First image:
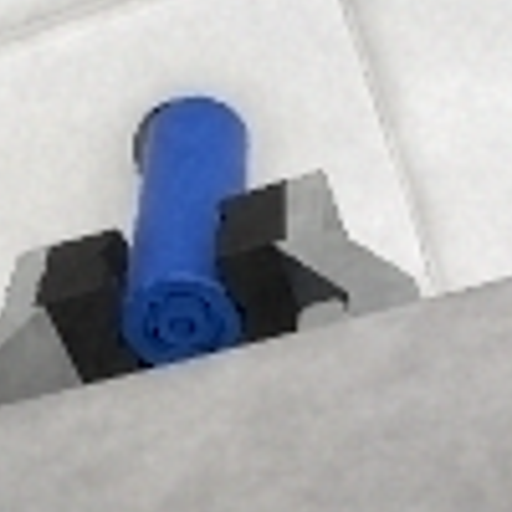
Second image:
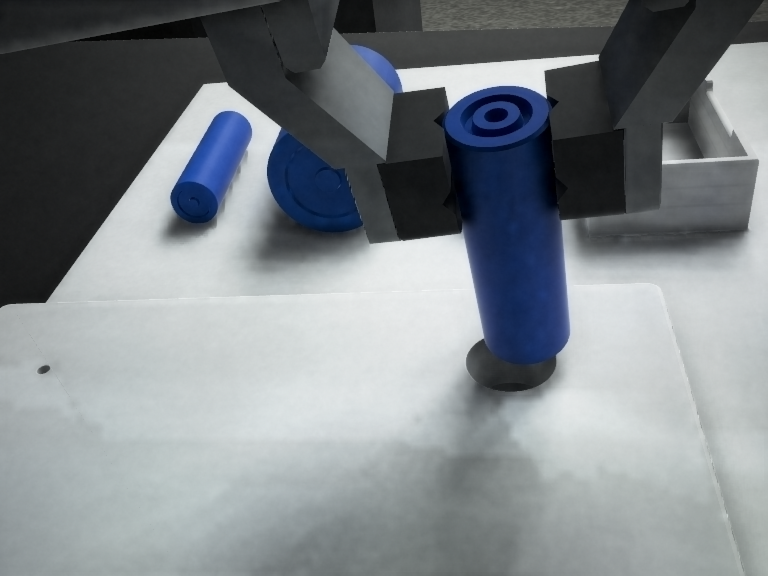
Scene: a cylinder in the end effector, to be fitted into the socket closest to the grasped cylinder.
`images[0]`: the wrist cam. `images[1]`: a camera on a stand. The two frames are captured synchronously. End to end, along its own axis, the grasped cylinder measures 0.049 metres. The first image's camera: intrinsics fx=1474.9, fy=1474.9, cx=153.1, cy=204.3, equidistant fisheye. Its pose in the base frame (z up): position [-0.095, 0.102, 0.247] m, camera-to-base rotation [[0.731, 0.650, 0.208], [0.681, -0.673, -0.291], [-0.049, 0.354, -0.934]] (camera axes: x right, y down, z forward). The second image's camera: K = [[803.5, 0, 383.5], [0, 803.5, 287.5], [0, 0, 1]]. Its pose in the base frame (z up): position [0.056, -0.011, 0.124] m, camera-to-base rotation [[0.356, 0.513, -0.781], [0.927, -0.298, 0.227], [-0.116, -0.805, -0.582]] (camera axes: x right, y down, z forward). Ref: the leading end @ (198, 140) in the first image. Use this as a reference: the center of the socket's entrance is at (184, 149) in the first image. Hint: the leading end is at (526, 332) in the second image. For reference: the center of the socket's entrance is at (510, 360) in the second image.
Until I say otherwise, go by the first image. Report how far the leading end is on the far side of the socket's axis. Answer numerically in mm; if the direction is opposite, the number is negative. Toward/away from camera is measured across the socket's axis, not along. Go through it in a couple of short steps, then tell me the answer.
The first image: leading end at (198, 140), socket at (184, 149)
The second image: leading end at (526, 332), socket at (510, 360)
Let g be the gap along the axis, d the offset away from the first image's camera, and s the offset to the right in the first image
s ≈ 2.0 mm
In the first image it looks -1.7 mm out along the axis: 0.32 g + 0.95 d - 0.01 s = -1.7
In the second image it looks 5.2 mm out along the axis: 0.75 g - 0.61 d - 0.27 s = 5.2
Solving: g = 4.9 mm, d = -3.4 mm
Answer: -3.4

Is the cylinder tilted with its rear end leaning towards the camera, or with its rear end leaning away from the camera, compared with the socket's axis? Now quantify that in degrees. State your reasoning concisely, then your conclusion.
Leading end at (198, 140)
30 mm back along its center line: (189, 244)
If it were straight, that would be at (193, 207)
The difference has a component of 39.1 px away from the camera
At about 6.66 px/mm, that's 39.1 / 6.66 = 5.9 mm
Its rear end leans asin(5.9 / 30) = 11° that way, so its leading end points towards the camera
Answer: away, 11°

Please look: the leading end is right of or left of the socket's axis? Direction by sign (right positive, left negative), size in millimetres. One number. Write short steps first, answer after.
Leading end at (198, 140), socket at (184, 149)
Gap along the axis ≈ 4.9 mm
Pushed straight in, it lands at (198, 130)
Its miss has a component of 12.2 px right
Scale that way ≈ 6.2 px/mm
Offset = 12.2 / 6.2 = 2.0 mm
Answer: 2.0
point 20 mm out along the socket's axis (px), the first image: (181, 192)
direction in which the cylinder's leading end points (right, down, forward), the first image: [0.07, -0.53, 0.85]
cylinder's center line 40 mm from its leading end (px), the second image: (503, 165)
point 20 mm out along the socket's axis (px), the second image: (507, 274)
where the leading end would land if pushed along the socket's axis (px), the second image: (527, 352)

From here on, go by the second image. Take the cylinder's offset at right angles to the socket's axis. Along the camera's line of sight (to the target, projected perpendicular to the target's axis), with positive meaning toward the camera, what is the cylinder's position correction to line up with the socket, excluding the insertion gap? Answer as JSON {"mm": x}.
{"mm": 2.4}
